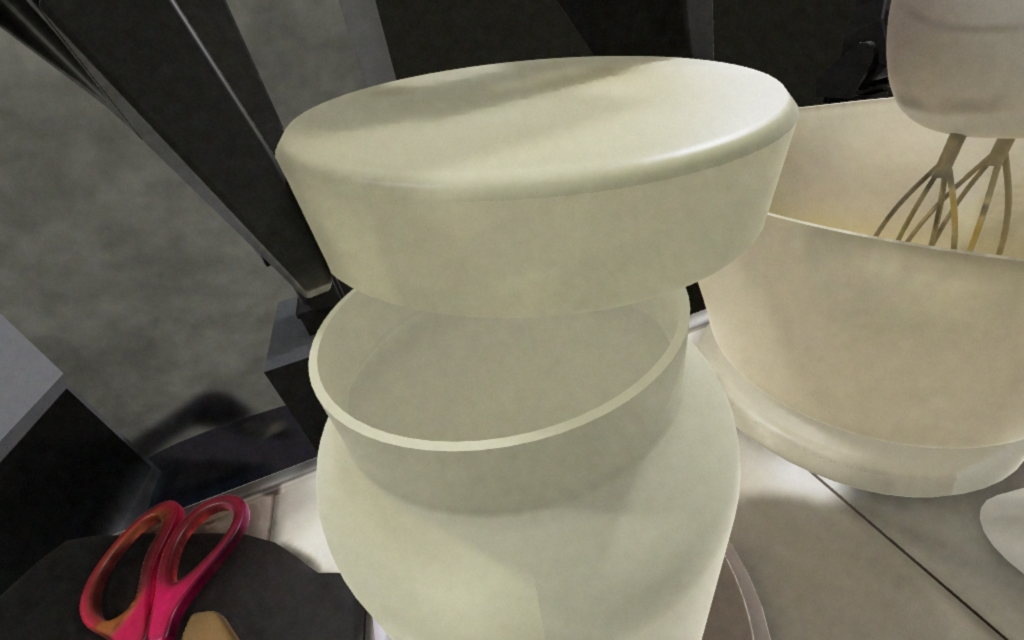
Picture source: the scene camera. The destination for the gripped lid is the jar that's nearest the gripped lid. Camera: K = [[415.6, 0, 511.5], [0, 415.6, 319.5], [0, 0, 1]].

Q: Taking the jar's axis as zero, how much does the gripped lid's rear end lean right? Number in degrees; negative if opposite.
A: 4

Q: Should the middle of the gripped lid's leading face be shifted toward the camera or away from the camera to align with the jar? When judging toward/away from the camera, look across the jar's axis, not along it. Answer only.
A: toward

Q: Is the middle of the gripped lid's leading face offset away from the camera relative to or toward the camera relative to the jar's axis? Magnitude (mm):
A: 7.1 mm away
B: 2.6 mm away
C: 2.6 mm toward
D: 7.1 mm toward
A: A

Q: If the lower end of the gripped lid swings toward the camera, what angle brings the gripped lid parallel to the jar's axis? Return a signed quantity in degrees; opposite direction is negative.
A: 4

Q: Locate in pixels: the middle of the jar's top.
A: (493, 299)

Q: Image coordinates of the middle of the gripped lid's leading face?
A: (529, 188)

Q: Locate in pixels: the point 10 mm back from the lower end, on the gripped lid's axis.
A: (526, 131)

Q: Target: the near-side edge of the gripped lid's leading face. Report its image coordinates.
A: (568, 315)

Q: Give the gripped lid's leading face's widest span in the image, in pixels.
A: 453

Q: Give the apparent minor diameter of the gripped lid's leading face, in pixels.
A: 186

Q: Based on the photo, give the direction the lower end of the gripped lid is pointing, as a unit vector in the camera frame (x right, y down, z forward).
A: [0.08, 0.78, 0.62]

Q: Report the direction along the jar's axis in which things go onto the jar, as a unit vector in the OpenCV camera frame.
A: [0.15, 0.81, 0.57]

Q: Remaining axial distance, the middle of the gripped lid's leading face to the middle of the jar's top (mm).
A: 18.1 mm

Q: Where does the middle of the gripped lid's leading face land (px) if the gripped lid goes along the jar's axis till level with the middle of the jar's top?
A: (540, 272)

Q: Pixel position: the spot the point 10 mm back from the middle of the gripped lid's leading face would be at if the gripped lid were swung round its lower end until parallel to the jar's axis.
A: (521, 131)
